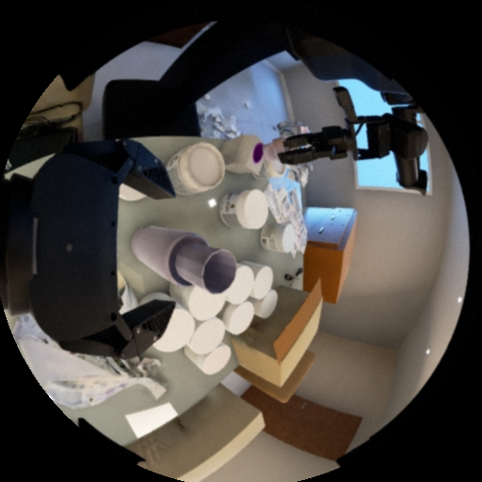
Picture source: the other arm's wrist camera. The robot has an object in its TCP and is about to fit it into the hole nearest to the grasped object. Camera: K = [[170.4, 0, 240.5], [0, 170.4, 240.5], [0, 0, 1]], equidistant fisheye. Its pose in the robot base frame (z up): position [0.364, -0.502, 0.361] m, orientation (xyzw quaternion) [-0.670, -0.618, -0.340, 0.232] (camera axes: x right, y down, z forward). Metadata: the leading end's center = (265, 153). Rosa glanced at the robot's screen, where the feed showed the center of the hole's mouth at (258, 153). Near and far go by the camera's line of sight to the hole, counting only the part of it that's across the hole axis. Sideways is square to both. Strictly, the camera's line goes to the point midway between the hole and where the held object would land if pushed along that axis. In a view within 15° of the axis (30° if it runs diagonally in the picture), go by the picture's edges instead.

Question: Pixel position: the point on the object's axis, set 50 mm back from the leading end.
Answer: (284, 148)
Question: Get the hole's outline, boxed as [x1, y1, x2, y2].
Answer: [253, 144, 262, 161]
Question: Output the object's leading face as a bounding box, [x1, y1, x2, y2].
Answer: [262, 145, 269, 161]
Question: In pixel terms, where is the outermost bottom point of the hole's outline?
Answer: (256, 161)
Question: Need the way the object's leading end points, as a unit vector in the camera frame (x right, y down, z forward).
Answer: [-0.85, 0.04, 0.52]
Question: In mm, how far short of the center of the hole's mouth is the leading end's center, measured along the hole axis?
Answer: Unclear from this far: probably 0 to 38 mm. A closer look would help.
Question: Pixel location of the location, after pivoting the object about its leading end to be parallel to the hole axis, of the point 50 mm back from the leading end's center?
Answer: (284, 158)
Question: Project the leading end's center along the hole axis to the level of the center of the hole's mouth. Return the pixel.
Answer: (259, 151)
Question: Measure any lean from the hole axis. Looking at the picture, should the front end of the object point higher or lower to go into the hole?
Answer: higher
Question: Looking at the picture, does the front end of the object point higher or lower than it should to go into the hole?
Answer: lower
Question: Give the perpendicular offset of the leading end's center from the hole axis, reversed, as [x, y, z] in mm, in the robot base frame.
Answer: [4.4, -3.1, -0.9]
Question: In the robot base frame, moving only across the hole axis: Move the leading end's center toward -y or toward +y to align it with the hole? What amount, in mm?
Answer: Can't tell exactly from this view: probably between 24.0 mm -y and 0.0 mm. I'd look again from closer, or from another side.
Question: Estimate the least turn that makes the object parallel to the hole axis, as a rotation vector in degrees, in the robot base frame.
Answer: [-2, 27, -6]
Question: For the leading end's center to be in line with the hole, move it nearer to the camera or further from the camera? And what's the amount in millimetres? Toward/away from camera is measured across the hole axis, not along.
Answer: Can't tell exactly from this view: probably between 7.0 mm nearer and 17.0 mm further. I'd look again from closer, or from another side.
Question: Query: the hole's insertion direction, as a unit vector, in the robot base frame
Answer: [-0.35, -0.23, -0.91]
